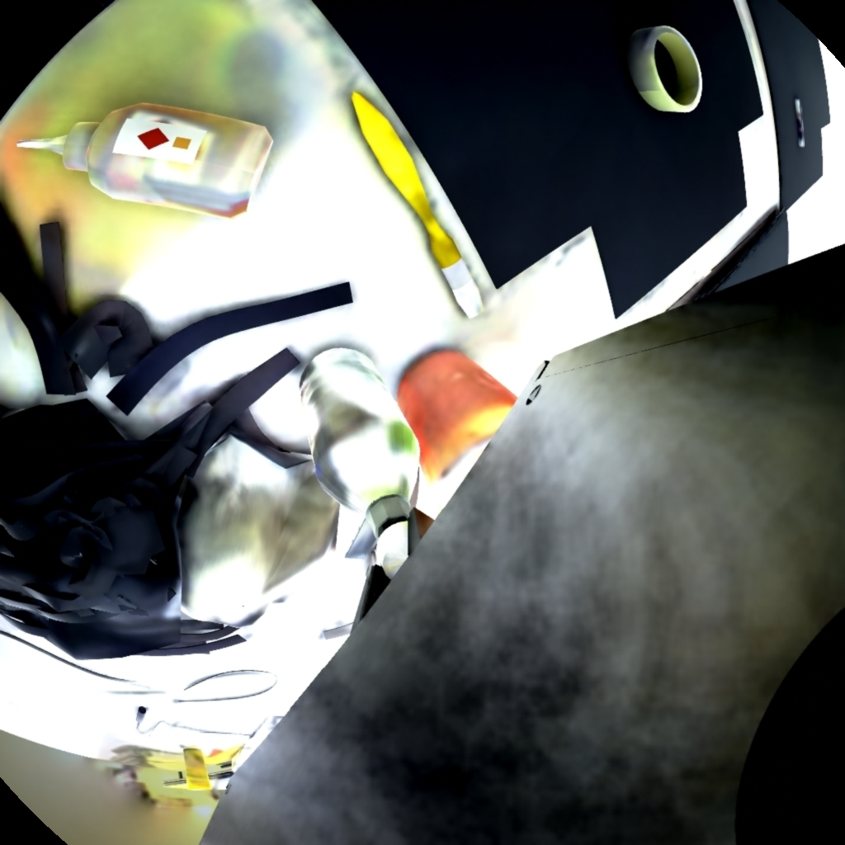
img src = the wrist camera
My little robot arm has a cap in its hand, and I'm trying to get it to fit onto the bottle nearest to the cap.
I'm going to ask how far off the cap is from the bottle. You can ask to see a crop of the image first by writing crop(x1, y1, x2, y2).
crop(350, 510, 450, 610)
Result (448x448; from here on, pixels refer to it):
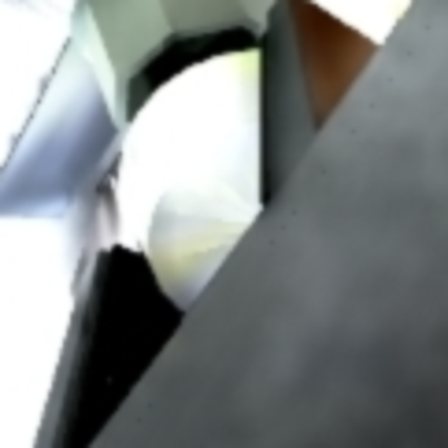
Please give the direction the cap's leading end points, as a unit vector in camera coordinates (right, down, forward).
[-0.29, -0.22, 0.93]
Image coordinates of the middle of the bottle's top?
[206, 85]
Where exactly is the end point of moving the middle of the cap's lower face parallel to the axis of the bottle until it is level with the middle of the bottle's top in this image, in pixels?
[209, 82]
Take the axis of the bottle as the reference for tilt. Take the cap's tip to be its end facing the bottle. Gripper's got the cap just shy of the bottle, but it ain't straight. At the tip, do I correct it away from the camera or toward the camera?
Toward
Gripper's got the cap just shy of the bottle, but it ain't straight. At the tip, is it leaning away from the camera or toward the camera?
Away
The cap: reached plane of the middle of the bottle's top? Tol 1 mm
No
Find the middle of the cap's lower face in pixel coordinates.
[239, 152]
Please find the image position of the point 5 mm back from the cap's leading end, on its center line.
[250, 174]
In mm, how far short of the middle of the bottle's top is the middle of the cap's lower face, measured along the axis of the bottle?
10.8 mm
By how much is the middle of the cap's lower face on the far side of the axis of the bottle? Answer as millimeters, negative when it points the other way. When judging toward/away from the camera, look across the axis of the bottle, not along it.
-0.2
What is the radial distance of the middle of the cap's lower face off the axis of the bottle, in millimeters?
0.5
